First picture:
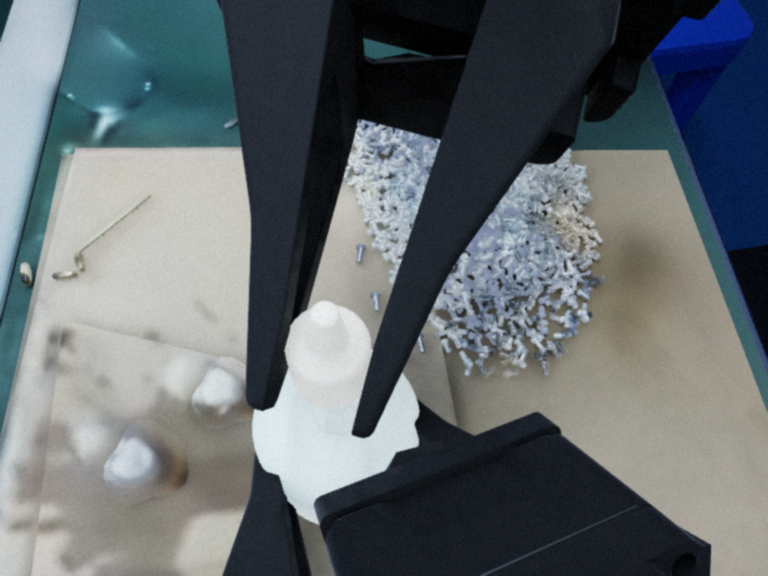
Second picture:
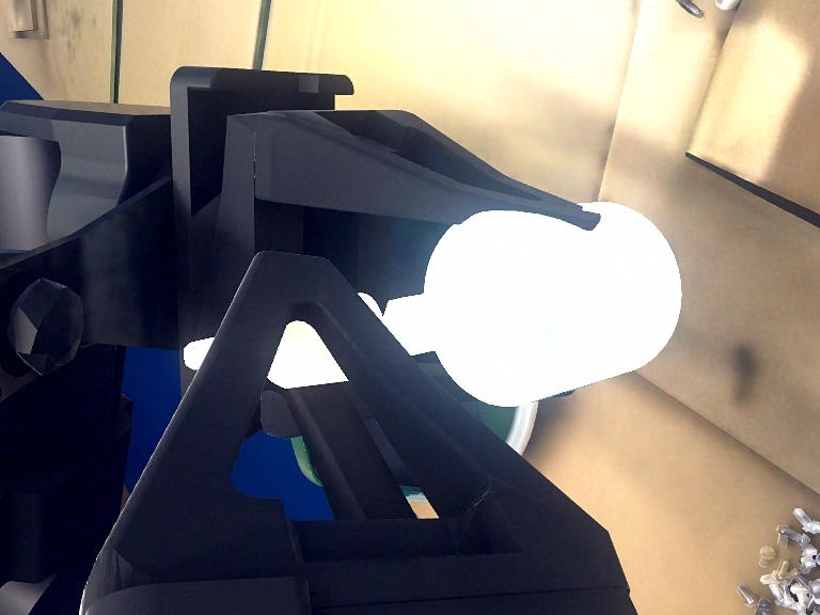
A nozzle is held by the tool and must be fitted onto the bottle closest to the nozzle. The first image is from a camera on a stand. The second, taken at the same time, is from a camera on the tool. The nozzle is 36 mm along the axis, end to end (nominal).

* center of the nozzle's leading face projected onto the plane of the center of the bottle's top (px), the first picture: [331, 384]
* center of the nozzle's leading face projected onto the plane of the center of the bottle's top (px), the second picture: [407, 327]
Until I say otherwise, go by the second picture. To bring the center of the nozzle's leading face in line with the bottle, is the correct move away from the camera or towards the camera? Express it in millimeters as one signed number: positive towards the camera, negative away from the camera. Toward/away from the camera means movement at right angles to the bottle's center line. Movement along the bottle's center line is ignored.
-2.4
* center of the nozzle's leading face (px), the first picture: [330, 369]
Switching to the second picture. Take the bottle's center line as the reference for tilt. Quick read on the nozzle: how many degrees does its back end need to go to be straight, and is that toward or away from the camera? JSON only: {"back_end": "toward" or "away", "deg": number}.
{"back_end": "toward", "deg": 4}
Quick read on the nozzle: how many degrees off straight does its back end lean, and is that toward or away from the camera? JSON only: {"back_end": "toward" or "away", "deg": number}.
{"back_end": "away", "deg": 4}
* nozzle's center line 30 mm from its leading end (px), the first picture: [329, 328]
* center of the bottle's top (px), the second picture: [400, 327]
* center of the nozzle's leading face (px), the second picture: [365, 335]
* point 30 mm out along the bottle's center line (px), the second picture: [273, 352]
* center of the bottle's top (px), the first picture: [337, 392]
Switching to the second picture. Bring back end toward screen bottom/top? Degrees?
Toward screen bottom, 4°
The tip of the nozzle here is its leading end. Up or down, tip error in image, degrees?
Down 4°
